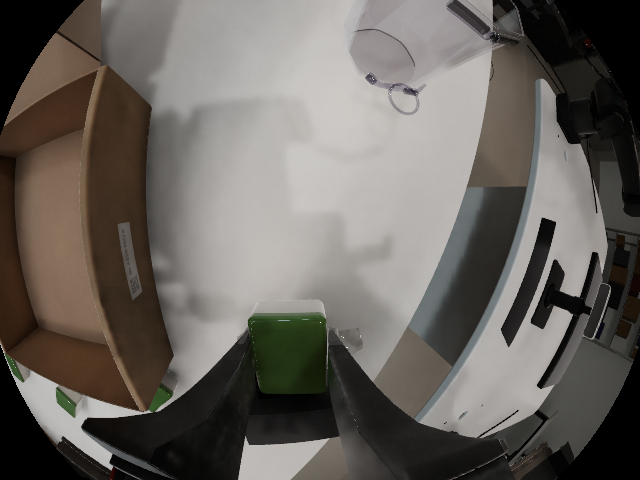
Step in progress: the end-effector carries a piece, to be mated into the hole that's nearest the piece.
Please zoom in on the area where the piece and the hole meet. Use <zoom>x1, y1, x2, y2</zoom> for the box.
<zoom>180, 300, 360, 480</zoom>
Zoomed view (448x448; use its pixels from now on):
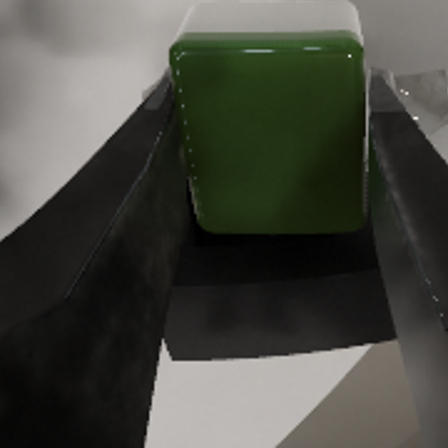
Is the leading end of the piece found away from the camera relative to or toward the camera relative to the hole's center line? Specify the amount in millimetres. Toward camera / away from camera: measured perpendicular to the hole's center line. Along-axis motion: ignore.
7 mm toward
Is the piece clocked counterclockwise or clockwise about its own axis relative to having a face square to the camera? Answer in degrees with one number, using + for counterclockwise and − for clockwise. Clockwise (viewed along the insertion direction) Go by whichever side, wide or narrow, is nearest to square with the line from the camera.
-5.7
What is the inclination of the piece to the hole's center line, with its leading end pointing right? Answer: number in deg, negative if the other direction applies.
+0.8
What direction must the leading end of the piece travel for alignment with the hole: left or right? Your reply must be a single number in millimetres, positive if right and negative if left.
-6
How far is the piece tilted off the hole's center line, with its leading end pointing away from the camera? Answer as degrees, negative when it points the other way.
-2.8
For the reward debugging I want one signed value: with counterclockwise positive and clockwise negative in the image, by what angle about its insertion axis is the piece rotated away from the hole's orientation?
-7.9°
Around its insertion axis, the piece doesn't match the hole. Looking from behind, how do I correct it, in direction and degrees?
Counter-clockwise by 7.9°
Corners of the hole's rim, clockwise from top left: [184, 179], [325, 169], [343, 235], [181, 247]
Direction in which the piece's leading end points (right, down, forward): [0.02, 0.99, 0.12]
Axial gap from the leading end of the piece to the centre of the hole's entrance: 7 mm
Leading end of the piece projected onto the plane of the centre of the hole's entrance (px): [285, 226]
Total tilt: 2.9°
